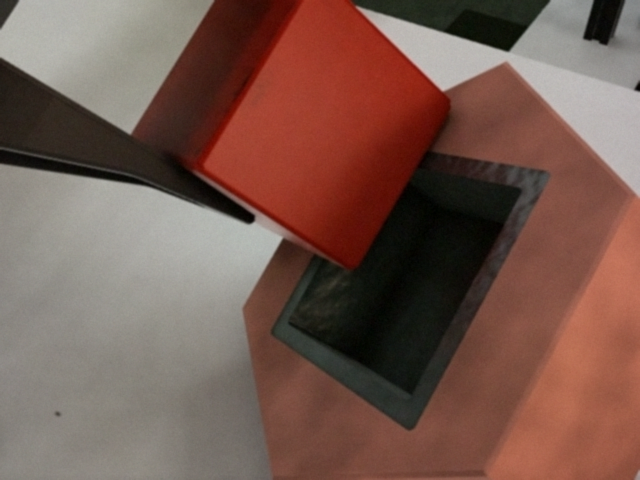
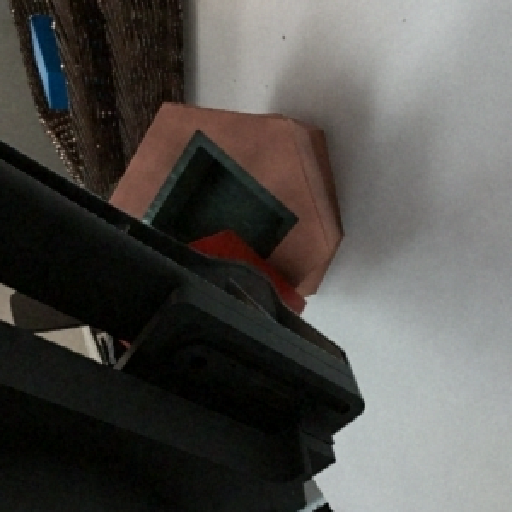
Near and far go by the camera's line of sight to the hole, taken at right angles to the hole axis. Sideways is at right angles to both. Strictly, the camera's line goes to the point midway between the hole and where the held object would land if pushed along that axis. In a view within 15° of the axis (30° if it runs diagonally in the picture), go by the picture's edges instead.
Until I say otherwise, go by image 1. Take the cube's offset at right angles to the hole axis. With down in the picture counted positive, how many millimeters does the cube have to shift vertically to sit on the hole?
13 mm
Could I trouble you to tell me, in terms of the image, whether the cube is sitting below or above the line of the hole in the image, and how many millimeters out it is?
Above, 13 mm
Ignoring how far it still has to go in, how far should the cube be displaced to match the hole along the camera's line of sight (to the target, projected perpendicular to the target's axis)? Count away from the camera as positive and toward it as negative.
-36 mm
